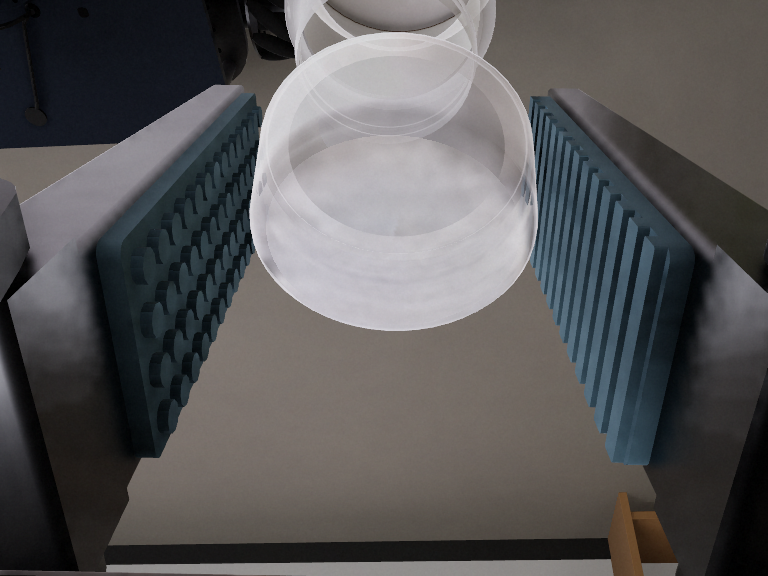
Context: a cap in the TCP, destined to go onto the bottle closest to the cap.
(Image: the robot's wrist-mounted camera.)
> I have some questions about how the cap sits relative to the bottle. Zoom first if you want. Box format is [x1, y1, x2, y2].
[190, 0, 580, 390]
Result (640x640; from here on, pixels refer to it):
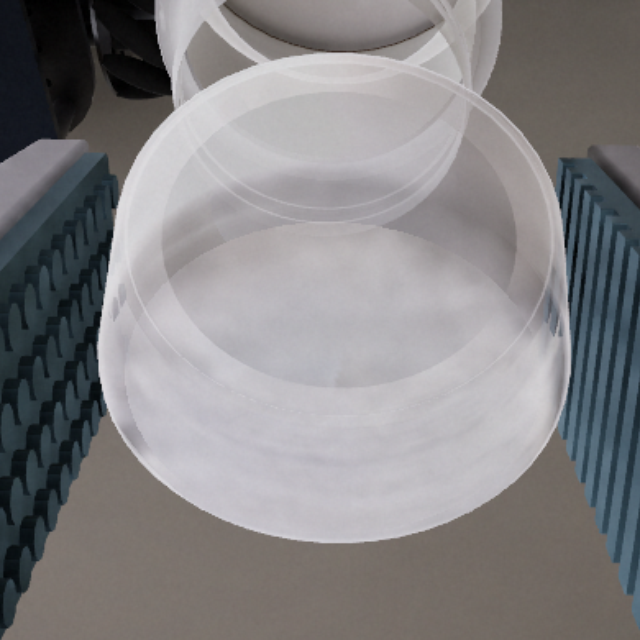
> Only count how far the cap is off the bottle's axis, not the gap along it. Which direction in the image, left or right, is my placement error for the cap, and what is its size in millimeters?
Right, 2.8 mm
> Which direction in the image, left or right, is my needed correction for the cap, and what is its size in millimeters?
Left, 2.8 mm
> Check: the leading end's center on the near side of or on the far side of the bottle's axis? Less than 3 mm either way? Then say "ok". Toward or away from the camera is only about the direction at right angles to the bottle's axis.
ok
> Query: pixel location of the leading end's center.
[338, 256]
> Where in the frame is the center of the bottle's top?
[321, 101]
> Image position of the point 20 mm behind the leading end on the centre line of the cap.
[332, 396]
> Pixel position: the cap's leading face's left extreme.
[118, 242]
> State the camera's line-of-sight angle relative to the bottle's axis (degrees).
29.7 degrees
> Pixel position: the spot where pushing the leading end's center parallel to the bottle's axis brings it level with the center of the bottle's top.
[345, 107]
